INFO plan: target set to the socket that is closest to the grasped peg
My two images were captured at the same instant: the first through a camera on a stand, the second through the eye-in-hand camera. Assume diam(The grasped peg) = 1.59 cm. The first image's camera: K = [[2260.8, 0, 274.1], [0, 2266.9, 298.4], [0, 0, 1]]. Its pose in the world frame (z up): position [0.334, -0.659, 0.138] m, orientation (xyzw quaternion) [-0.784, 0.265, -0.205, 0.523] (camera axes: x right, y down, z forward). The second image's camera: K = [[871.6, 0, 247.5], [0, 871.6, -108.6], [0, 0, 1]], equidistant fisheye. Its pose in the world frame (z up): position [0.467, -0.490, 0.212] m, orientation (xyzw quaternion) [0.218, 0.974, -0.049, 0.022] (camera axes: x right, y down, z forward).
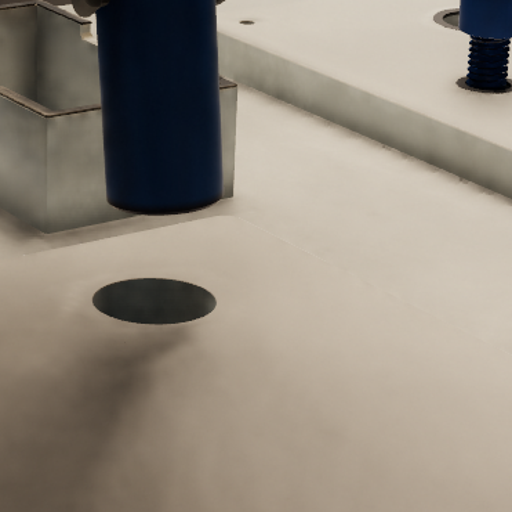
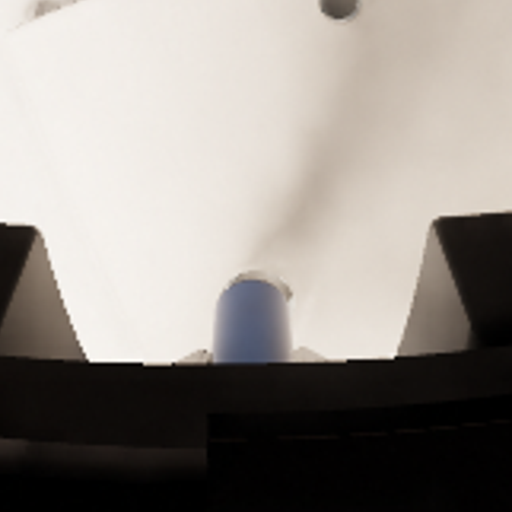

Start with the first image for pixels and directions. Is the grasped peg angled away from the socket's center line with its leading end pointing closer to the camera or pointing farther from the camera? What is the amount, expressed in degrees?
3° closer
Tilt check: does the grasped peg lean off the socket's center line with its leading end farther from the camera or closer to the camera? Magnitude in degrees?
3° closer
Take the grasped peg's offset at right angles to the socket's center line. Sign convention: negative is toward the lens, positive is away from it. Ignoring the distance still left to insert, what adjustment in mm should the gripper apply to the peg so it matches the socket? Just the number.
5.1
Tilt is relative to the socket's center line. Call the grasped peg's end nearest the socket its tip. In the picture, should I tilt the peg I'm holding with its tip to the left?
Yes
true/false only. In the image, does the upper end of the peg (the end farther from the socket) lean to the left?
true
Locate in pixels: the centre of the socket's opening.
[154, 300]
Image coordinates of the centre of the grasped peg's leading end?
[165, 199]
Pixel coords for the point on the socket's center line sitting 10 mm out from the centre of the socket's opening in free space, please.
[156, 232]
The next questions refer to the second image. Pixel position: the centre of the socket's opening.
[256, 304]
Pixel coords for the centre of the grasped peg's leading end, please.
[252, 311]
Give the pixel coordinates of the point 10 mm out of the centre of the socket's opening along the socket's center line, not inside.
[254, 321]
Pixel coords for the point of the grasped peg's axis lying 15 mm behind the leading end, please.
[252, 344]
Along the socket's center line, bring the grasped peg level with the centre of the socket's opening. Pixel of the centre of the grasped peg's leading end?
[256, 284]
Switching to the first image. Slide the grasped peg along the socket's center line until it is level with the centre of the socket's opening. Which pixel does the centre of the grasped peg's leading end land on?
[162, 314]
